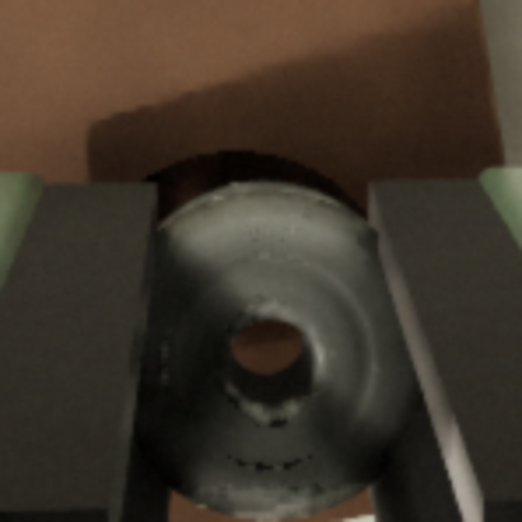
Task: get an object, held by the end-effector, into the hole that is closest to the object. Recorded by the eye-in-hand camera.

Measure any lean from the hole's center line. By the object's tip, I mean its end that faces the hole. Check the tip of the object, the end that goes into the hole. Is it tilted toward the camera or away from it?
Away from it

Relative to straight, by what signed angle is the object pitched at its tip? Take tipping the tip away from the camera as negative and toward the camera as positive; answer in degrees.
-15.6°

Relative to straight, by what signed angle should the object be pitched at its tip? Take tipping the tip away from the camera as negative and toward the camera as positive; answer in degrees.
+15.6°

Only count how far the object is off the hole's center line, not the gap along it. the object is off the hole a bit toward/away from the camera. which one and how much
toward, 0.7 mm

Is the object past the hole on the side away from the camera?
No

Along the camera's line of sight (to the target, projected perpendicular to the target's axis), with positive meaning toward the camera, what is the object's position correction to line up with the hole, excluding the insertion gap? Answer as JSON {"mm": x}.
{"mm": -0.7}

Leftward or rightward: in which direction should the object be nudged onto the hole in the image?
Leftward

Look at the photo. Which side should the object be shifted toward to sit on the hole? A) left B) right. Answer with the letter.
A
